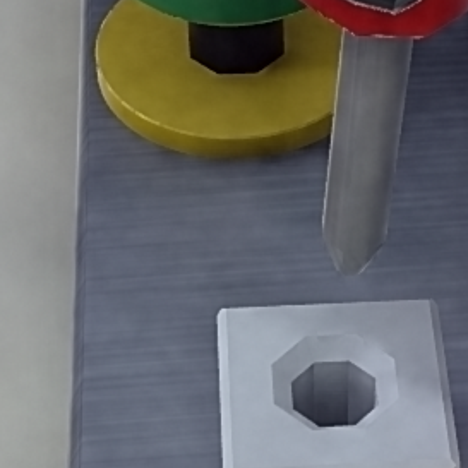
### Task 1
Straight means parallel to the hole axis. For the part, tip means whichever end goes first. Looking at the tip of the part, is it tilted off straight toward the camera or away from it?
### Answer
Toward
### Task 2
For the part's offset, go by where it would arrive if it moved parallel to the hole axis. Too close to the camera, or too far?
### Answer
Too far.
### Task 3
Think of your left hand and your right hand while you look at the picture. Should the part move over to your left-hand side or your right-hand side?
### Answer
It should move over to the left-hand side.
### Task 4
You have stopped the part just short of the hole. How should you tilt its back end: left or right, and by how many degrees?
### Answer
Left, 4°
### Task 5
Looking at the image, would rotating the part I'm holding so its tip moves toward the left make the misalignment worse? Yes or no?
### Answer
Yes
